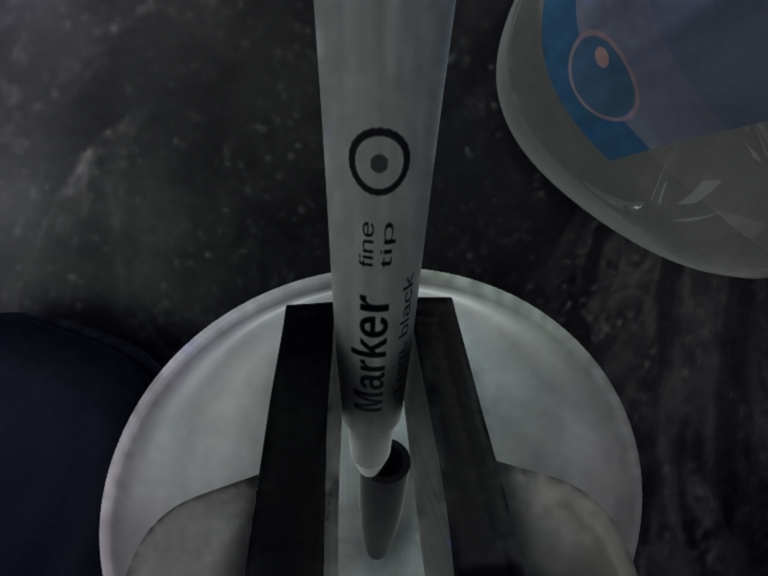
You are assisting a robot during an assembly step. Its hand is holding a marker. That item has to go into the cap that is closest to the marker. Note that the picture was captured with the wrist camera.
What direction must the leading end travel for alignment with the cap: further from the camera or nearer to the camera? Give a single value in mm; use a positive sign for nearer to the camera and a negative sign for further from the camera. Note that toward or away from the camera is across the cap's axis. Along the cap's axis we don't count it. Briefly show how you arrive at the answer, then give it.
Leading end at x=369, y=477, cap at x=385, y=460
Gap along the axis ≈ 3.8 mm
Pushed straight in, it lands at x=368, y=486
Its miss has a component of 27.5 px nearer to the camera
Scale that way ≈ 3.74 px/mm
Offset = 27.5 / 3.74 = 7.4 mm
So: -7.4
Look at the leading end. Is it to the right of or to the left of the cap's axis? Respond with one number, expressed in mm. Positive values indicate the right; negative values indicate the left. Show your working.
Leading end at x=369, y=477, cap at x=385, y=460
Gap along the axis ≈ 3.8 mm
Pushed straight in, it lands at x=368, y=486
Its miss has a component of 14.4 px to the left
Scale that way ≈ 4.06 px/mm
Offset = 14.4 / 4.06 = 3.5 mm
So: -3.5
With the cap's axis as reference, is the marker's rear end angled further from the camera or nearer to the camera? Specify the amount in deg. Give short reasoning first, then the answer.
Leading end at x=369, y=477
50 mm back along its center line: x=372, y=361
If it were straight, that would be at x=379, y=312
The difference has a component of 43.7 px nearer to the camera
At about 4.21 px/mm, that's 43.7 / 4.21 = 10.4 mm
Its rear end leans asin(10.4 / 50) = 12° that way, so its leading end points further from the camera
So: 12° nearer
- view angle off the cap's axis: 33°
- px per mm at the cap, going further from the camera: 3.6
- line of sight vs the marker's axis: 19°
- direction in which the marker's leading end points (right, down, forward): [-0.04, 0.67, 0.74]
